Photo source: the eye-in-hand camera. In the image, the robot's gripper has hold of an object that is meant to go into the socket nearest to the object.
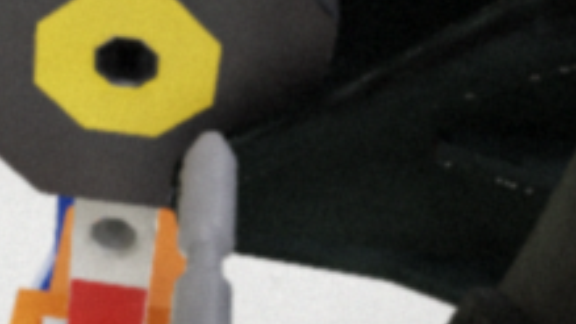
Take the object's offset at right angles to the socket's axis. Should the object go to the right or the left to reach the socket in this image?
The left
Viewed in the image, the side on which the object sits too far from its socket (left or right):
Right
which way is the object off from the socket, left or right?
right
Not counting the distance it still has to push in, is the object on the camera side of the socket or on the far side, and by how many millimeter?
On the far side, 0.8 mm.
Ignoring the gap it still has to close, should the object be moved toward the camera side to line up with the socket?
Yes
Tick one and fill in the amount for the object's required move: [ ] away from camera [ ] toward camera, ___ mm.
Toward camera, 0.8 mm
